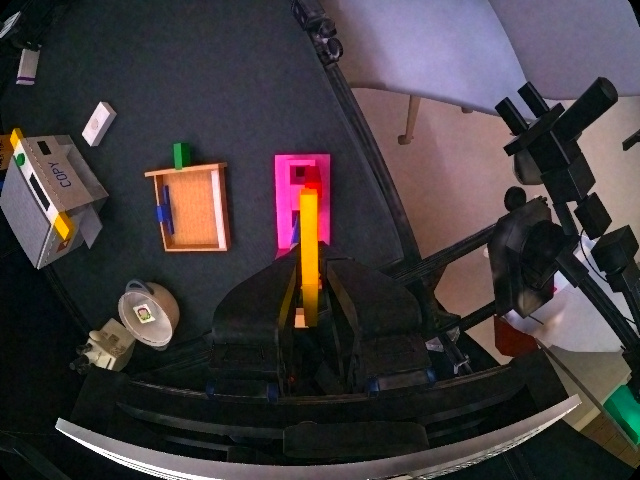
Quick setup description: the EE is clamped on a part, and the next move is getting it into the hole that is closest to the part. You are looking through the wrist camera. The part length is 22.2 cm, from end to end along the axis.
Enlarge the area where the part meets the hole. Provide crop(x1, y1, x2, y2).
crop(260, 120, 360, 220)
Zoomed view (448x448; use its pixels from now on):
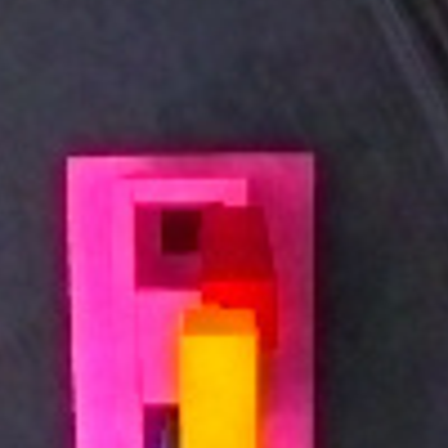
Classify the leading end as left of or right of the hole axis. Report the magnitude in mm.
13.1 mm right
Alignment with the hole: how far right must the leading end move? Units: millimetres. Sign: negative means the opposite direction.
-13.1
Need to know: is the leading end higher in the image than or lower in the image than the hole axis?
higher
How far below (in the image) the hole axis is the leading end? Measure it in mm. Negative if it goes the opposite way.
-2.7
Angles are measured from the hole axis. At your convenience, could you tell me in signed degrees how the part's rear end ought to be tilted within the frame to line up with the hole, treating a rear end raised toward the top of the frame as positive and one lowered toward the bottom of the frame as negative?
+11°
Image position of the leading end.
(232, 236)
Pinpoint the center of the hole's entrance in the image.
(179, 247)
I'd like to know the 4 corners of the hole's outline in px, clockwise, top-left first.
(134, 204), (223, 202), (224, 290), (136, 291)
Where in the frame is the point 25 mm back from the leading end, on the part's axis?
(234, 265)
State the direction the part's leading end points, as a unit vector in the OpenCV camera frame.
[-0.05, -0.49, 0.87]
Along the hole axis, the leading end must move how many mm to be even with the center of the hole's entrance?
Hard to tell when looking along the axis: roughly 0 to 26 mm. A look from the side would settle it.
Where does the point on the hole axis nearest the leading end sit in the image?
(178, 248)
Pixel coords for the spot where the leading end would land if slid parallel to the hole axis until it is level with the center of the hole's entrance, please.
(232, 235)
